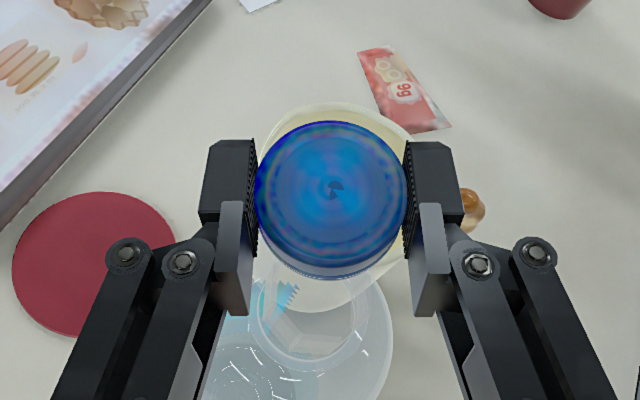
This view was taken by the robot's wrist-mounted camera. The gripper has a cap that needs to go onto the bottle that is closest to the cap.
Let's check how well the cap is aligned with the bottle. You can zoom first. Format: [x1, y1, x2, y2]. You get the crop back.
[130, 60, 470, 400]
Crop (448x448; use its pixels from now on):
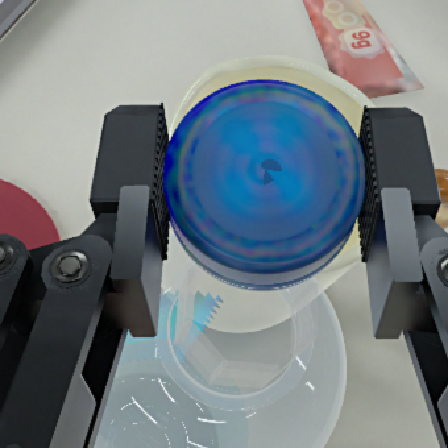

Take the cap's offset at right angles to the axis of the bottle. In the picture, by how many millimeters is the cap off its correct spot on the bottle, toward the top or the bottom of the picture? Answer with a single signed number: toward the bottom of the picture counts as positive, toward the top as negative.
-13.3 mm

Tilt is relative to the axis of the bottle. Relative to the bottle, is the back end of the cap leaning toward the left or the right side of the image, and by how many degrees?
Toward the left side, 12.0 degrees

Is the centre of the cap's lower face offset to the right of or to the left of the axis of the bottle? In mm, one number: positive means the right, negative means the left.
-2.1

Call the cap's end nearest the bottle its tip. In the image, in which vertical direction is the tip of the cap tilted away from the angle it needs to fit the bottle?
Up

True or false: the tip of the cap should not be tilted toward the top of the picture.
True

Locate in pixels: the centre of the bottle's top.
(253, 303)

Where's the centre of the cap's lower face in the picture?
(261, 200)

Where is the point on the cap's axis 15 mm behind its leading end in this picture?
(264, 173)

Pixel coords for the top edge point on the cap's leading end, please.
(261, 114)

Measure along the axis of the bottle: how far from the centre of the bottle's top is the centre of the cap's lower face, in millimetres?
15.1 mm

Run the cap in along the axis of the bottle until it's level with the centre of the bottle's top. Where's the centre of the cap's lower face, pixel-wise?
(242, 234)
